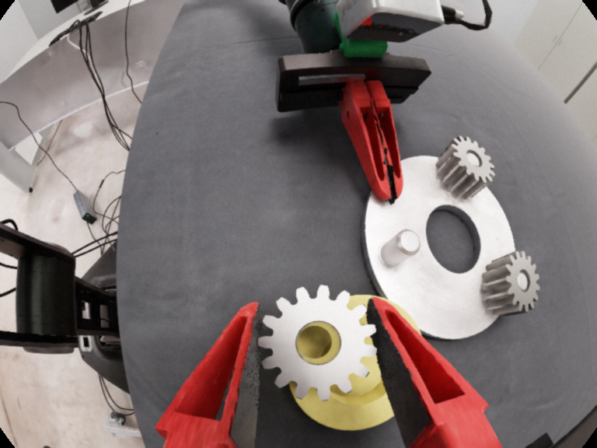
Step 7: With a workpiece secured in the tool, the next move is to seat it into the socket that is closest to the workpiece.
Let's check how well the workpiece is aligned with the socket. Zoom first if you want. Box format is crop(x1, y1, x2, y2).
crop(170, 168, 450, 448)
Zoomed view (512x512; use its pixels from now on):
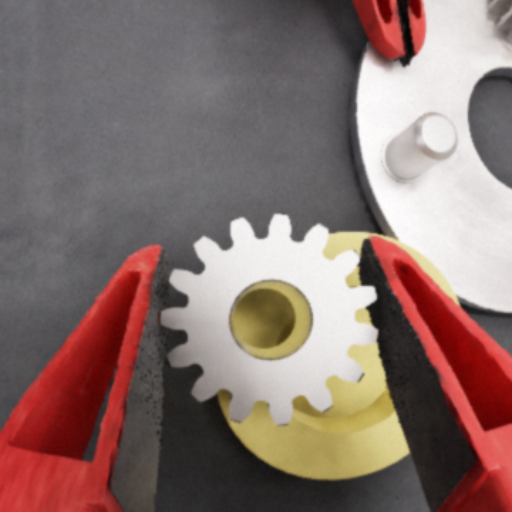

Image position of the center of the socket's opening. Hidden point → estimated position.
(351, 361)

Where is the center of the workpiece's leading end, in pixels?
(264, 318)

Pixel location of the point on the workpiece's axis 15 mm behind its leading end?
(267, 319)

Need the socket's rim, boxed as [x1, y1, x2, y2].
[272, 286, 421, 433]

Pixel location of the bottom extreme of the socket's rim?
(350, 433)

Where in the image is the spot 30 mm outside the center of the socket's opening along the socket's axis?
(392, 383)

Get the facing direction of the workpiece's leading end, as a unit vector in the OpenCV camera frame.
[0.01, 0.45, 0.89]

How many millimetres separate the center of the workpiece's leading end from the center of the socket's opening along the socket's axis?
10.9 mm

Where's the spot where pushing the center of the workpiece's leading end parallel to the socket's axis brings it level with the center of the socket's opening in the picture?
(259, 314)

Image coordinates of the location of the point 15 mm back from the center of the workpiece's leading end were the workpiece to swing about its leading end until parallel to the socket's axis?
(272, 324)

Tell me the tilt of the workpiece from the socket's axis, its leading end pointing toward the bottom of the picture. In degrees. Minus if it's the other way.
5

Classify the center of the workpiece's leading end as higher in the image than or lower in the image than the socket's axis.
Higher

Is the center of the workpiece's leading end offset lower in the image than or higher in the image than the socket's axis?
Higher

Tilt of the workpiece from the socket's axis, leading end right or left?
Right

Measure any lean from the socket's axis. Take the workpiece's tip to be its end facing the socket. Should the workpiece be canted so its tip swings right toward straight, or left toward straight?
Left

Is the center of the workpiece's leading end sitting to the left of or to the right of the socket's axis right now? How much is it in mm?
Left, 24.9 mm

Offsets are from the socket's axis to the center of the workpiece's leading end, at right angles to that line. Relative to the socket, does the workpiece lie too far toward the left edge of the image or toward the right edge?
It lies too far toward the left edge.

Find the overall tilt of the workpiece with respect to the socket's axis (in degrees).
6 degrees
